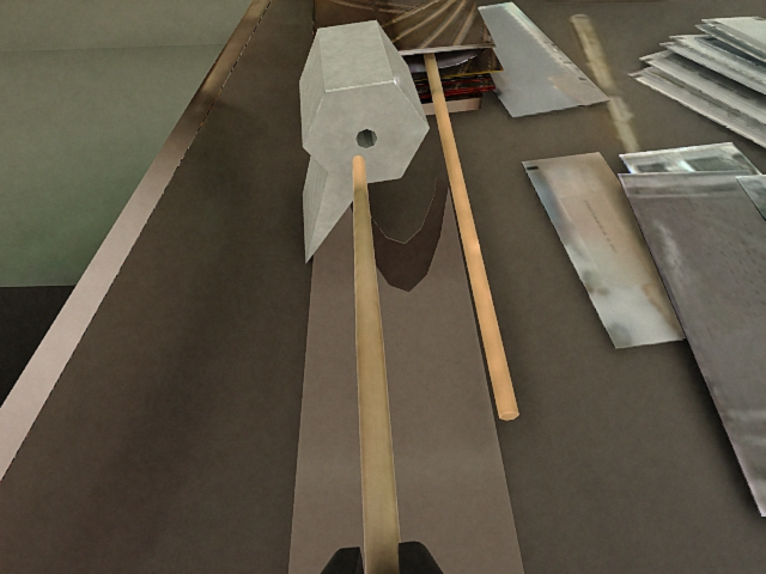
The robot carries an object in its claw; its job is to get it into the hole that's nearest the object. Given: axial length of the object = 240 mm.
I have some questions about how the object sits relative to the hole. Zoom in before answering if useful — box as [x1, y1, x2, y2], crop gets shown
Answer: [240, 70, 430, 260]
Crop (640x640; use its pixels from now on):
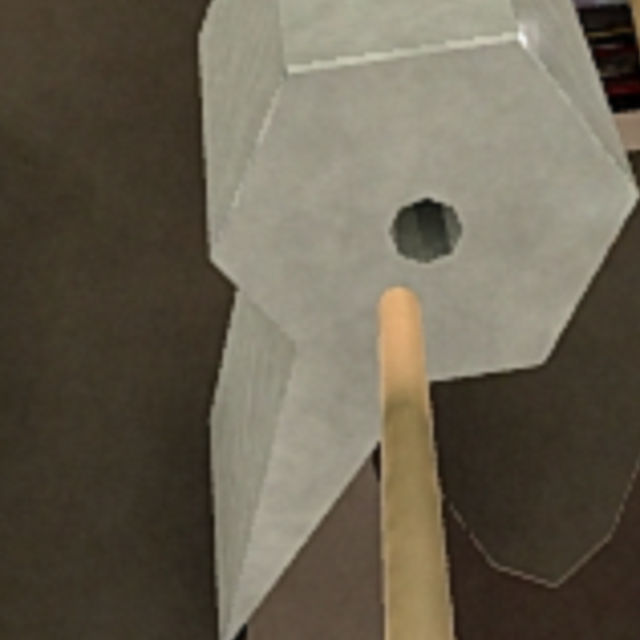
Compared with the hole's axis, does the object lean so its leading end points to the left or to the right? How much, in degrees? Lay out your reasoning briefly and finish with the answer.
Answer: Leading end at [398, 297]
30 mm back along its center line: [414, 560]
If it were straight, that would be at [443, 559]
The difference has a component of 27.7 px to the left
At about 15.02 px/mm, that's 27.7 / 15.02 = 1.8 mm
Its rear end leans asin(1.8 / 30) = 3° that way, so its leading end points to the right
Final answer: right, 3°
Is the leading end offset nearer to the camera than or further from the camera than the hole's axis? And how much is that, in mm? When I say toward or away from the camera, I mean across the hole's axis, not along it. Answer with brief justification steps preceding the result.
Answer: Leading end at [398, 297], hole at [426, 231]
Gap along the axis ≈ 16.0 mm
Pushed straight in, it lands at [379, 186]
Its miss has a component of 52.8 px nearer to the camera
Scale that way ≈ 10.4 px/mm
Offset = 52.8 / 10.4 = 5.1 mm
Final answer: nearer, 5.1 mm
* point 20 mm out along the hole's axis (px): [454, 372]
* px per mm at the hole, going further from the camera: 10.1
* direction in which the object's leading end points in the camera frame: [-0.07, -0.75, 0.66]
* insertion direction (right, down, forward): [-0.13, -0.75, 0.65]
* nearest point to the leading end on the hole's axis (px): [448, 342]
